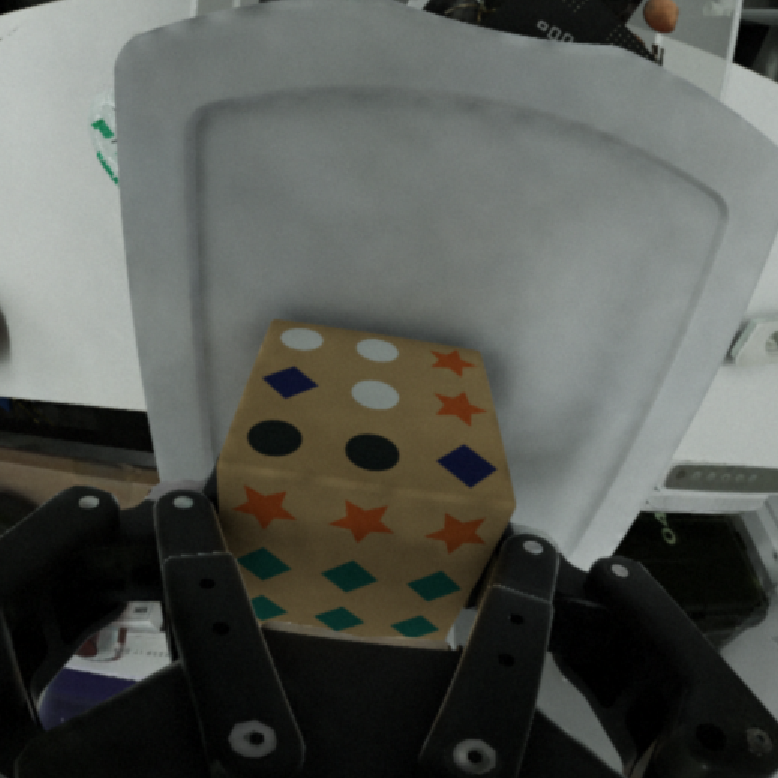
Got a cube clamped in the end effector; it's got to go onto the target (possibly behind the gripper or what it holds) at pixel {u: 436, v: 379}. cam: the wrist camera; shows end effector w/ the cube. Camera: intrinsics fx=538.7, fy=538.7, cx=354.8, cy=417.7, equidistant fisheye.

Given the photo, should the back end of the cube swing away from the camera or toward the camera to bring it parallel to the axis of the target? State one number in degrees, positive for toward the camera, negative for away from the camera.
0
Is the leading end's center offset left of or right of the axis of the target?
left
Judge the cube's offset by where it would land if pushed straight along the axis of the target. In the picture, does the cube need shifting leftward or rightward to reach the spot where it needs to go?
It needs shifting rightward.
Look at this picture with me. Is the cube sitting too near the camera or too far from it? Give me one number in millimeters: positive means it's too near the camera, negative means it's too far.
-10.9 mm
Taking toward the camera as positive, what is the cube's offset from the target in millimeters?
-10.9 mm
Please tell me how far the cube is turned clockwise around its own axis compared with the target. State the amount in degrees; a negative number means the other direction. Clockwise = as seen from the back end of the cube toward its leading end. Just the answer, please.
2
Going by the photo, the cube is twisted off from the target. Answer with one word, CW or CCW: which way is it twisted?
CW
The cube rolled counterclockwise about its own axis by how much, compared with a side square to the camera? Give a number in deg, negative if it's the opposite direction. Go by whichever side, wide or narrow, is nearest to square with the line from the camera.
-5
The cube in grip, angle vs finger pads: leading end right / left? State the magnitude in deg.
0 degrees
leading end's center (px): (362, 415)
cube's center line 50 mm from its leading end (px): (351, 549)
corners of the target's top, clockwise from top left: (191, 77), (736, 175), (564, 560), (216, 525)
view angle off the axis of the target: 34 degrees
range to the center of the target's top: 15.6 cm
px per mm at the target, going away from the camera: 2.9
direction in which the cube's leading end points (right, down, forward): [0.06, -0.62, 0.78]
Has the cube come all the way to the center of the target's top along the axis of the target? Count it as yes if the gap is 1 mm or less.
no
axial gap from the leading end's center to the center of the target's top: 2.8 mm
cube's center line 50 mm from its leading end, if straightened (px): (350, 548)
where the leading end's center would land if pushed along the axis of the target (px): (362, 409)
